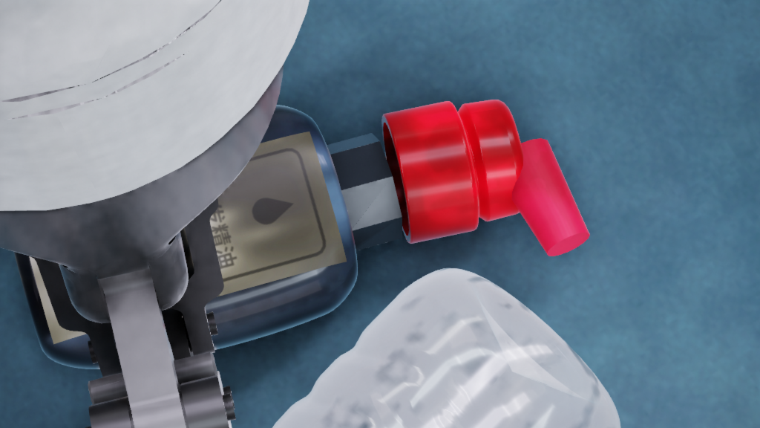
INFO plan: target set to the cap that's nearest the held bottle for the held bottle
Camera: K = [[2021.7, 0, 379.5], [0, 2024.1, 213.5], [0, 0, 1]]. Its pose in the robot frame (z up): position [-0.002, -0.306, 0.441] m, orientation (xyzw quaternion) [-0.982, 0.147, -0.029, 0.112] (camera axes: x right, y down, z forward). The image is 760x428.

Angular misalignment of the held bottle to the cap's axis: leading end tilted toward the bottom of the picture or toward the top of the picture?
up
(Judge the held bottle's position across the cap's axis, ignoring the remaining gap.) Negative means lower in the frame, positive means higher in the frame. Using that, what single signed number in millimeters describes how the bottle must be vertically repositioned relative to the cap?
+1.0 mm
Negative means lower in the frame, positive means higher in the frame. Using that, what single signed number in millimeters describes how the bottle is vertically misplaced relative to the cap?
-1.0 mm
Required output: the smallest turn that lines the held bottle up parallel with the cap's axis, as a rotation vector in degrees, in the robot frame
[0, -2, -4]
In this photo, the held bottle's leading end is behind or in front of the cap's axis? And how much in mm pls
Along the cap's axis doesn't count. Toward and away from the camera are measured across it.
Hard to tell from this view: probably between 6.0 mm in front and 4.0 mm behind. I'd look again from closer, or from another side.
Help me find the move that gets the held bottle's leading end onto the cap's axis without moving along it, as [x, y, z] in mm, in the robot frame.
[0.1, 0.6, 1.8]
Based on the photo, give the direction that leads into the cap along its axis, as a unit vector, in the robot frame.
[1.00, -0.08, -0.02]
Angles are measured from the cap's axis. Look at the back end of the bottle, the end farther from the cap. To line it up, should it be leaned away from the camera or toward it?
Away
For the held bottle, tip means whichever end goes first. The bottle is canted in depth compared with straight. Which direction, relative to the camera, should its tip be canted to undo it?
Toward the camera
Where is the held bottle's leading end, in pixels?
[387, 185]
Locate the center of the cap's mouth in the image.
[396, 179]
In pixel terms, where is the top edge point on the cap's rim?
[384, 121]
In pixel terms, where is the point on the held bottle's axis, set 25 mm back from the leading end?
[286, 212]
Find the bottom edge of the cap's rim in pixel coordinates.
[407, 236]
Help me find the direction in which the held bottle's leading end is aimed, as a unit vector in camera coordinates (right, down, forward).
[0.96, -0.26, 0.13]
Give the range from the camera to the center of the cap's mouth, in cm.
47.9 cm
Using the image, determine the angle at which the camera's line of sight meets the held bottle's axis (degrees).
82 degrees
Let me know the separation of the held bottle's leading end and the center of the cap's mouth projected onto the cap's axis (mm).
2.2 mm
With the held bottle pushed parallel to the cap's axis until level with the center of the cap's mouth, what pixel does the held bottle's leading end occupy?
[396, 183]
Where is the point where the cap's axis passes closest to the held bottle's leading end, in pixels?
[387, 180]
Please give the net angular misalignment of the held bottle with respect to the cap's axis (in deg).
5 degrees
